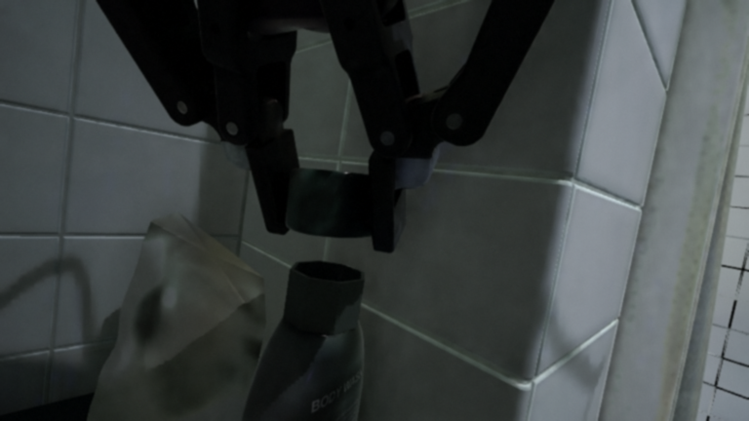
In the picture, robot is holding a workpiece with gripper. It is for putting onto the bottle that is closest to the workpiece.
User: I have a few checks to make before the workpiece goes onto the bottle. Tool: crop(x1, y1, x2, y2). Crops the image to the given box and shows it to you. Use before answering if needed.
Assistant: crop(210, 150, 420, 360)
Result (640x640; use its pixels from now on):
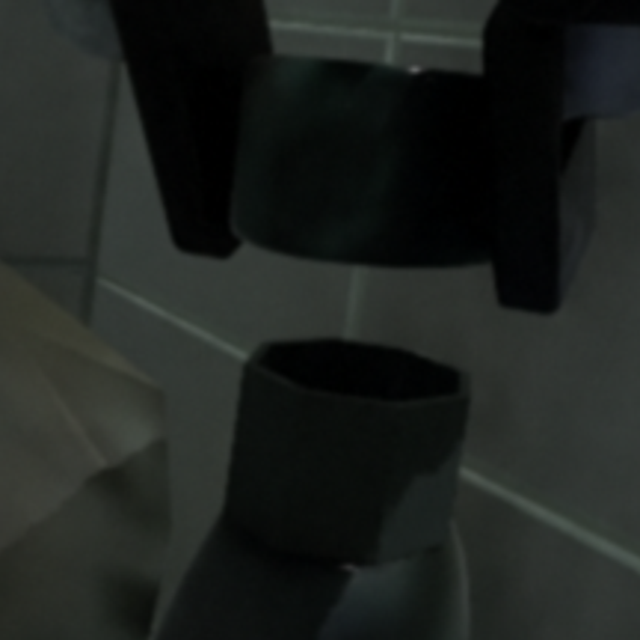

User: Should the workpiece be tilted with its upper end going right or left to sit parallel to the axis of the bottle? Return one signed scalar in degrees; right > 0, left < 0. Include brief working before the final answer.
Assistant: Leading end at (372, 248)
20 mm back along its center line: (386, 92)
If it were straight, that would be at (394, 93)
The difference has a component of 7.9 px left
At about 7.88 px/mm, that's 7.9 / 7.88 = 1.0 mm
Its upper end leans asin(1.0 / 20) = 3° that way, so its leading end points right
=> 3

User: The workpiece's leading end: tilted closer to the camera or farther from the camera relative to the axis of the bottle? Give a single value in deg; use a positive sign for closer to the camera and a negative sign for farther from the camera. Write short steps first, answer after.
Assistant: If it were straight, the workpiece would be seen about 81° from end-on
It's seen about 82° from end-on
Its upper end leans 82 - 81 = 1° farther from the camera, so its leading end points closer to the camera
=> 1

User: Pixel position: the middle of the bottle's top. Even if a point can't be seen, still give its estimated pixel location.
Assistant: (361, 367)

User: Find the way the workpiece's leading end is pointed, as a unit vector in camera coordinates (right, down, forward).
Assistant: [-0.10, 0.99, 0.06]

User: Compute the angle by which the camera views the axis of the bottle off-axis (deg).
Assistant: 75°

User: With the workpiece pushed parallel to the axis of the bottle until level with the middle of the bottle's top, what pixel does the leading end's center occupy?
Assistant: (353, 374)

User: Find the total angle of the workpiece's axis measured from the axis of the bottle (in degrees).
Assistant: 3°
